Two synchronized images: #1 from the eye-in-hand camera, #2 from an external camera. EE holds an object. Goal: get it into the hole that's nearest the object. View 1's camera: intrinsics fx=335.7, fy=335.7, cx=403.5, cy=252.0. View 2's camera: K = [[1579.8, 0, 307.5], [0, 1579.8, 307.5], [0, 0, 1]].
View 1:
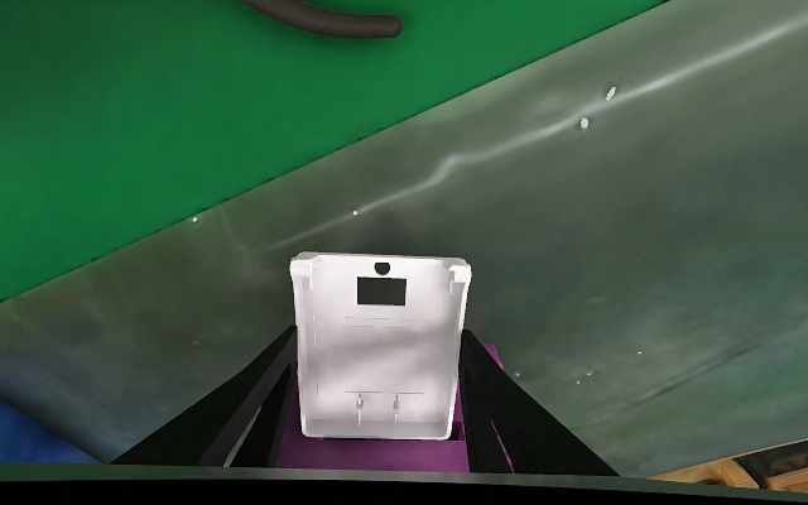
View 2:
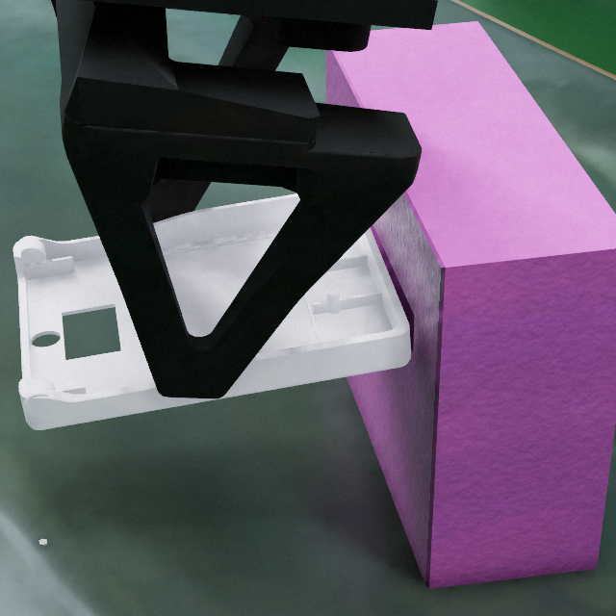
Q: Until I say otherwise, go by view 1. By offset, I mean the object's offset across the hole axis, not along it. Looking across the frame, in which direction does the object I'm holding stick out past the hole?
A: To the left.
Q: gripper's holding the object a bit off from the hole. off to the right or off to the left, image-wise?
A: to the left
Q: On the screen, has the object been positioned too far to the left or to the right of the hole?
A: It has been positioned too far to the left.
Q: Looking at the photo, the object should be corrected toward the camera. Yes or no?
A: No
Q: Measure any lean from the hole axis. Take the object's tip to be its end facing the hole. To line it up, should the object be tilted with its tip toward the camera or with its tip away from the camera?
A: Tilt it 5° with its tip away from the camera.
